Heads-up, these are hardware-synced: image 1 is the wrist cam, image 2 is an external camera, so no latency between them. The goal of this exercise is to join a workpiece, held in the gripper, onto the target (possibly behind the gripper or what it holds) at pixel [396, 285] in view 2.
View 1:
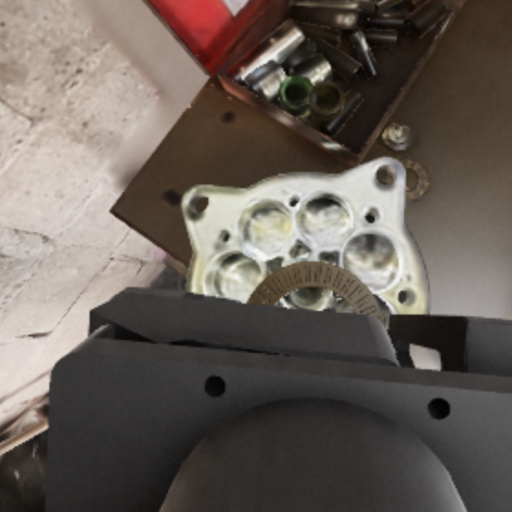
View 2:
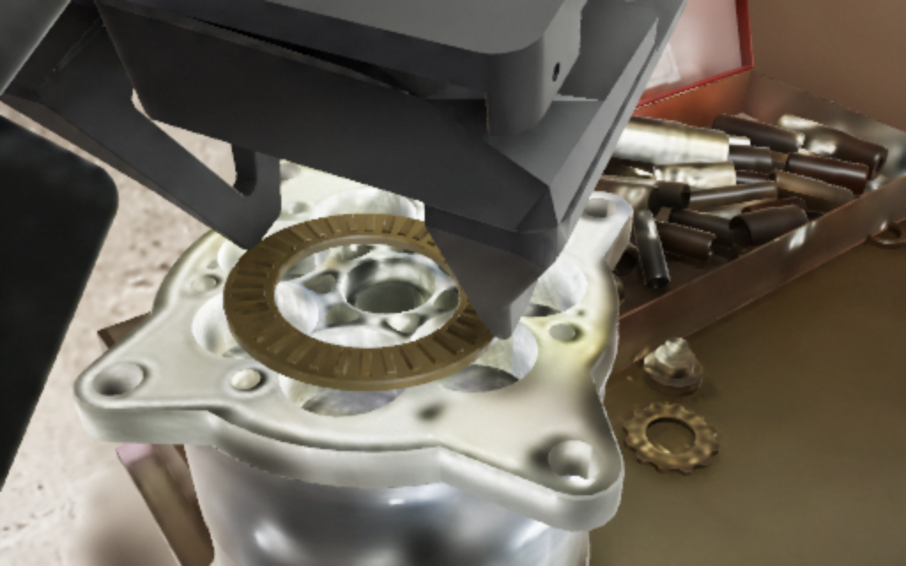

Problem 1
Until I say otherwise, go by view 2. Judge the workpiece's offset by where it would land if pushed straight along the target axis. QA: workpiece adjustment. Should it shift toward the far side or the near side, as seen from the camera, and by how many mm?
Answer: Far side, 20 mm

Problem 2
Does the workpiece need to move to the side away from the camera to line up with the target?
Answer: Yes

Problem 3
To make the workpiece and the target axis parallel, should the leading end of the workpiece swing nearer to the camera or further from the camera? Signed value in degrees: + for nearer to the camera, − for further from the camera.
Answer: +1

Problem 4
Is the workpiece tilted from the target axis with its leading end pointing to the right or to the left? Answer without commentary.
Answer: Left

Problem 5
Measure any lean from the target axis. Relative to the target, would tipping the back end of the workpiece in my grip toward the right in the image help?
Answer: No
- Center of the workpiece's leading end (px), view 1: [312, 336]
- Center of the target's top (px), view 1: [308, 288]
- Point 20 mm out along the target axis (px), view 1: [305, 288]
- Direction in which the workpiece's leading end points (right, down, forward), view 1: [0.04, 0.27, 0.96]
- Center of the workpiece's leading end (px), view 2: [367, 295]
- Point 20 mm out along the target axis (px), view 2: [393, 219]
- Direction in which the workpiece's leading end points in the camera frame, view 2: [-0.06, 0.81, 0.59]
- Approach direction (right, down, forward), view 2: [0.00, 0.81, 0.58]
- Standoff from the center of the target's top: 12 mm
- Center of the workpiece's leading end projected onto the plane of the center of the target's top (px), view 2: [370, 333]
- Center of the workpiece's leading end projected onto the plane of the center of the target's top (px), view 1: [313, 333]

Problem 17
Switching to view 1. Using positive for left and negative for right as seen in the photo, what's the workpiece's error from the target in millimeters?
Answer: -2 mm

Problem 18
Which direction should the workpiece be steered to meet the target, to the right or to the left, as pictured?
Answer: It should be steered to the left.

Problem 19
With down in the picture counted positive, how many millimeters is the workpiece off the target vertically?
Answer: 21 mm
